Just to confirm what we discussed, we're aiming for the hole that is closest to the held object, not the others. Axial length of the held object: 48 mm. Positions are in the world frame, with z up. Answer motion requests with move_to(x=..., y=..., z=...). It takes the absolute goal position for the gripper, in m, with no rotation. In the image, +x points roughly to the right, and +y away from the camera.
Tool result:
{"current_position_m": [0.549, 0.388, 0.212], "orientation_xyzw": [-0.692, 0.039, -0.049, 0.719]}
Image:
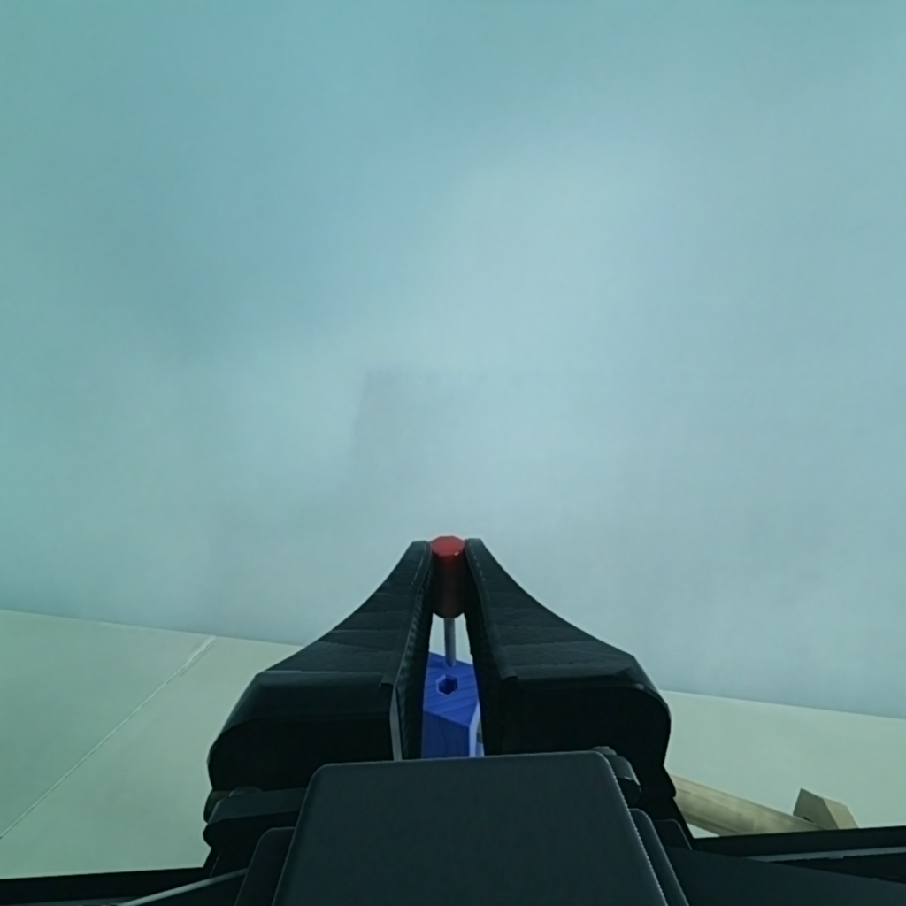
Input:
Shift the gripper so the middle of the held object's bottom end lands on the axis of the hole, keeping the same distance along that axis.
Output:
move_to(x=0.547, y=0.382, z=0.212)
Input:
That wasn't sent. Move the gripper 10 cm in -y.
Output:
move_to(x=0.549, y=0.288, z=0.212)
